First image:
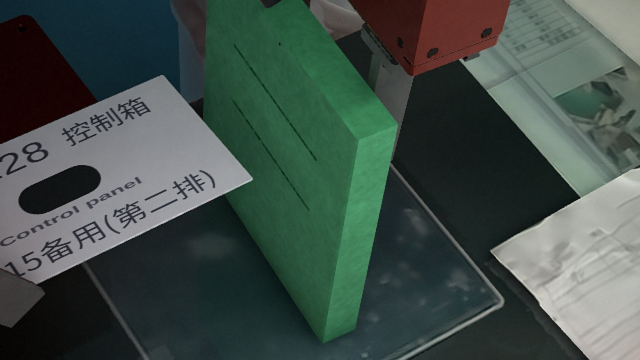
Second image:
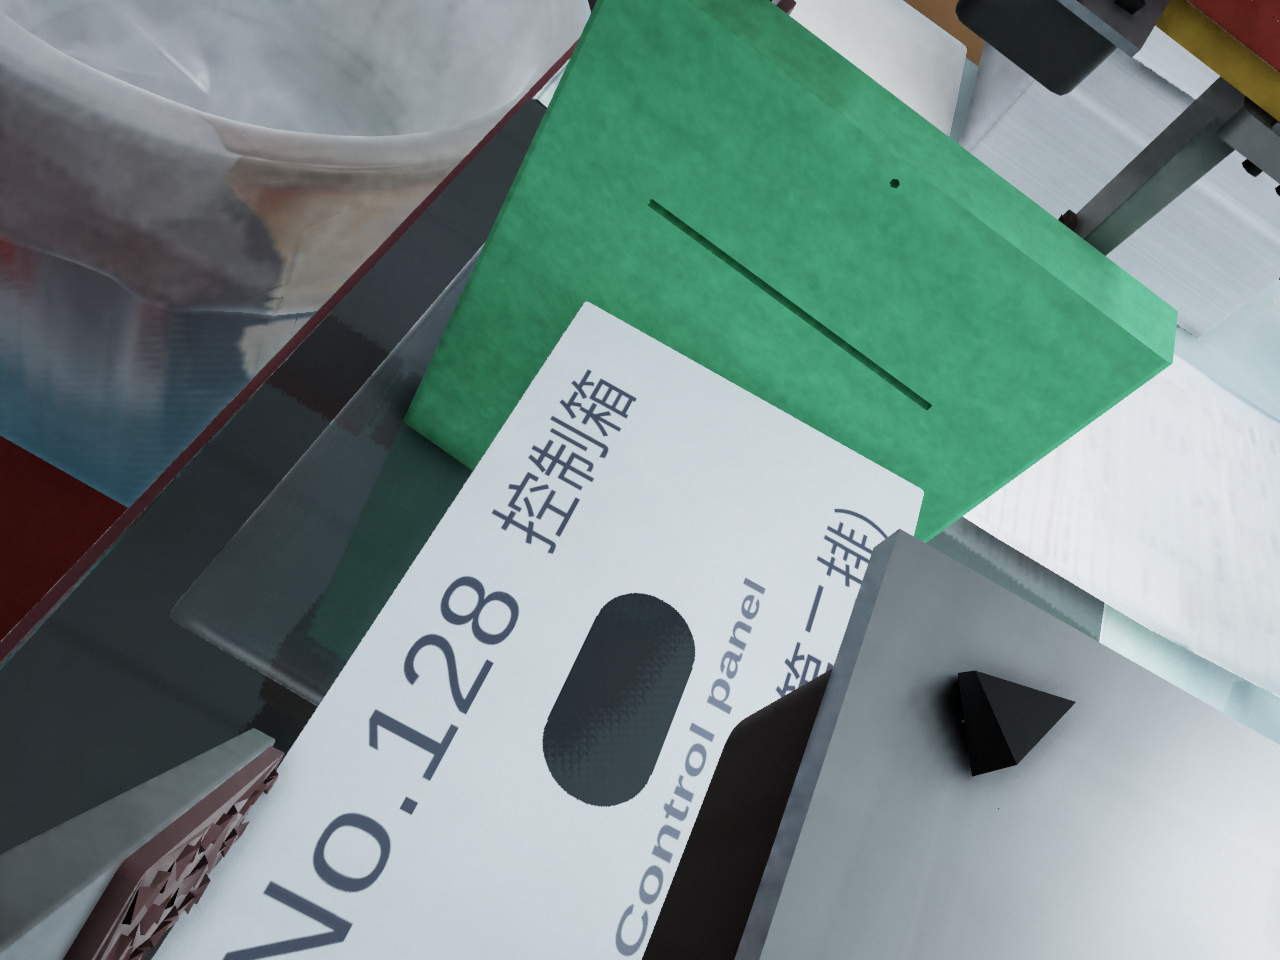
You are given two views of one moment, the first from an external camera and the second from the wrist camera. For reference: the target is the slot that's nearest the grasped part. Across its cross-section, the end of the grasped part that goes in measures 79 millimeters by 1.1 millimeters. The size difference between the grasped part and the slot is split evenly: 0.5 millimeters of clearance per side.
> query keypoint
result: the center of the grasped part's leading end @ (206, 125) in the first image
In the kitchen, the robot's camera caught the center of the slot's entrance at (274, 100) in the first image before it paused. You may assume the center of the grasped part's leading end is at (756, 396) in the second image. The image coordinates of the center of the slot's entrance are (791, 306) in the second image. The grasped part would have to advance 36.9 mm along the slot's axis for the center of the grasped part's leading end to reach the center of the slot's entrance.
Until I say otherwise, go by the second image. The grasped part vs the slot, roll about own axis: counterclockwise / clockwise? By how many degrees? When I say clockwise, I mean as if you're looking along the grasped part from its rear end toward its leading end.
Counterclockwise, 5°
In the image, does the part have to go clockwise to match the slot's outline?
Yes.
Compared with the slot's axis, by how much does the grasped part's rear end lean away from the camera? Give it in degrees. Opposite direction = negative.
1
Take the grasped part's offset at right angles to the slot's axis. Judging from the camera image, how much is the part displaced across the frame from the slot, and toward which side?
3.1 mm toward the right
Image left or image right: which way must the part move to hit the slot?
Image left
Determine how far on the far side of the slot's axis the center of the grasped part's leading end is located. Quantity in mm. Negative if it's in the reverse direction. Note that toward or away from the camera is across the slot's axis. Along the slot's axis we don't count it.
-3.5
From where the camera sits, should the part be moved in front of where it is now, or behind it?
behind
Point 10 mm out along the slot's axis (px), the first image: (255, 107)
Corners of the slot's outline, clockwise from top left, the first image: (234, 43), (316, 158), (316, 161), (234, 46)
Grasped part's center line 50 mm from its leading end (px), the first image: (110, 169)
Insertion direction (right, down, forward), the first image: [0.86, -0.35, 0.37]
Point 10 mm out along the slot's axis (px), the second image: (777, 329)
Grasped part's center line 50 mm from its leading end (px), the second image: (676, 581)
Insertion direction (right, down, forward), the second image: [0.40, -0.64, 0.66]
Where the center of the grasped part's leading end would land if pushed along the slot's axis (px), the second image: (809, 301)
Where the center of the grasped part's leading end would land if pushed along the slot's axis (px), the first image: (277, 98)
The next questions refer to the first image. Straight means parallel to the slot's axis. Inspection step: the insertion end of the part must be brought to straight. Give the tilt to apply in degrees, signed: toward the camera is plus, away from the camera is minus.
2°
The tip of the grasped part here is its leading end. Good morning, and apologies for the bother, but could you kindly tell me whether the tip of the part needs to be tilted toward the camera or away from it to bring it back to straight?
Toward
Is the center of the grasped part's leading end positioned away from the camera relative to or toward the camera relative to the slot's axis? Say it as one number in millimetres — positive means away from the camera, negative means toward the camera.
-4.6
